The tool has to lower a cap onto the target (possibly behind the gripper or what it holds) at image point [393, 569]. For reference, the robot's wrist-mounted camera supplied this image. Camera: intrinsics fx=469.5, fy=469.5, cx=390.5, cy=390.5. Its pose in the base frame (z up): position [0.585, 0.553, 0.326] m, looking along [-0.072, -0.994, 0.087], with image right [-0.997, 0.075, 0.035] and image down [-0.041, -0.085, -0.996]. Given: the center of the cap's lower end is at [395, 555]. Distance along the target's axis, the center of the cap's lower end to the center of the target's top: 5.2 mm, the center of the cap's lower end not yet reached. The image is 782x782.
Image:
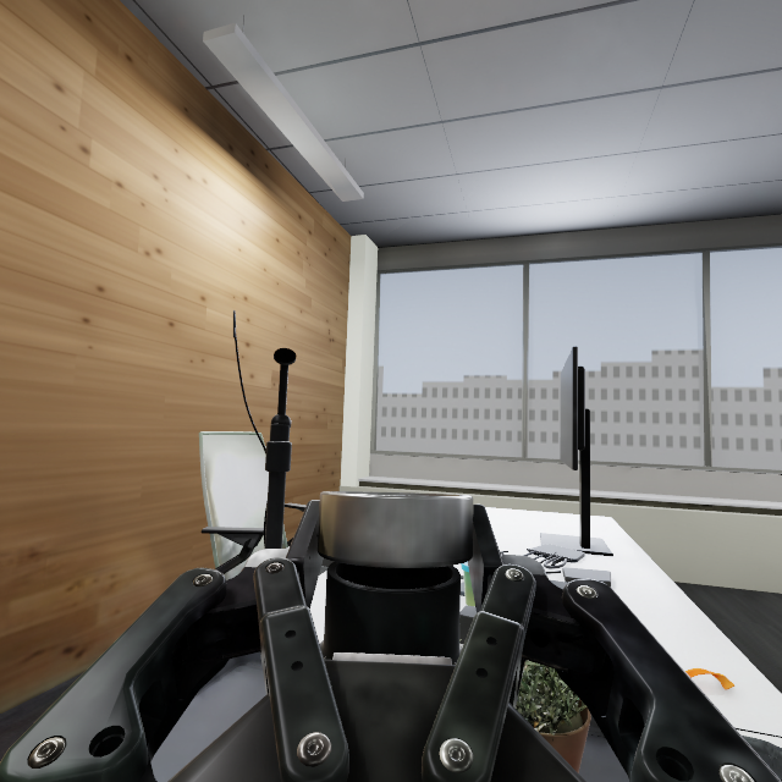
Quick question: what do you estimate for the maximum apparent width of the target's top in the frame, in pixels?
134
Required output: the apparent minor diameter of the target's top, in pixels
39
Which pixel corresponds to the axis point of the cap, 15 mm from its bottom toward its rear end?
[396, 512]
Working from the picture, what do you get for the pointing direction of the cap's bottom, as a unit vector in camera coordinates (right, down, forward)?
[-0.03, 0.98, -0.19]
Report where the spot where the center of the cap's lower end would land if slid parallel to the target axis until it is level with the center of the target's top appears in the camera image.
[394, 569]
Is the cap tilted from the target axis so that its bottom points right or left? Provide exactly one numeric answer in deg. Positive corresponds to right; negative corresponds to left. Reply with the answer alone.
0.6
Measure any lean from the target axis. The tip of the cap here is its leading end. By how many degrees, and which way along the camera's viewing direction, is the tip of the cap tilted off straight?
6.1° toward the camera
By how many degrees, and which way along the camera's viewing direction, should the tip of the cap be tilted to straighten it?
6.1° away from the camera
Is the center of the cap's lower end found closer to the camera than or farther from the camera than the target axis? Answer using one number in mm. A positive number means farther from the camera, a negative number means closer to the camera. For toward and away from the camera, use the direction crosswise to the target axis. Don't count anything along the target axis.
-0.6
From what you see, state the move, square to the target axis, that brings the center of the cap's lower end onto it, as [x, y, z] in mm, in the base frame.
[0.3, -0.7, 0.0]
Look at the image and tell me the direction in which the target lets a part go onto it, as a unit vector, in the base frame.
[0.00, 0.00, -1.00]
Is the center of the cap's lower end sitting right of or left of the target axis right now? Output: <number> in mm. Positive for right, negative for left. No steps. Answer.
0.4
